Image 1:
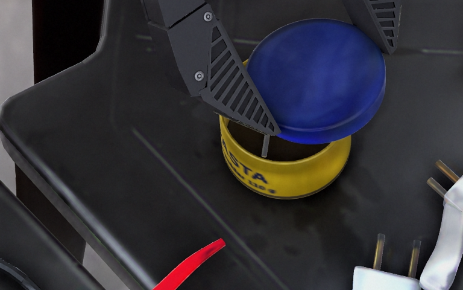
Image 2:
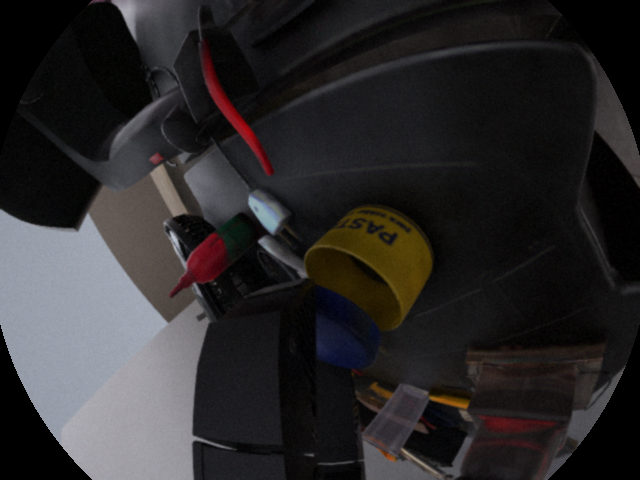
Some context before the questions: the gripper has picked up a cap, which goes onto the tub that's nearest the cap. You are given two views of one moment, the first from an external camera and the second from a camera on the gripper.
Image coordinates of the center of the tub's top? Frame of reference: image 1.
(283, 105)
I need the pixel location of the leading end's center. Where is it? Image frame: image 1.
(317, 89)
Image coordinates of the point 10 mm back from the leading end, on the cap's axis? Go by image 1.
(314, 77)
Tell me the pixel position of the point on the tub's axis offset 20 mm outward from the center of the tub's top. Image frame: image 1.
(283, 85)
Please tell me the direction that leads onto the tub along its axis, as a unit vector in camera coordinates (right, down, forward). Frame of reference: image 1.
[0.03, 0.46, 0.89]
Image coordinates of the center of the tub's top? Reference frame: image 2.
(348, 293)
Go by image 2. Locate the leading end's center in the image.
(326, 320)
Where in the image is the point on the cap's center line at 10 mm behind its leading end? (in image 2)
(318, 334)
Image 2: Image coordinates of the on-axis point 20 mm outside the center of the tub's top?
(327, 320)
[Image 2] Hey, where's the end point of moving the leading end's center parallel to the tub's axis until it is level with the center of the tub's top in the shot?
(341, 303)
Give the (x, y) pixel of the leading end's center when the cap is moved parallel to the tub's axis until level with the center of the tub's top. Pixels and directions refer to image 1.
(316, 104)
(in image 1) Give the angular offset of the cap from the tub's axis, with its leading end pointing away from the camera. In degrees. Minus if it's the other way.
-8
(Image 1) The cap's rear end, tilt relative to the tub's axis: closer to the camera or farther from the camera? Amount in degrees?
Farther, 8°
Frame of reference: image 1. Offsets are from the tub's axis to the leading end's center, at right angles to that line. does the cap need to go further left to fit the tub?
yes
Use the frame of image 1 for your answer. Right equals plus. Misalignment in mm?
16.4 mm
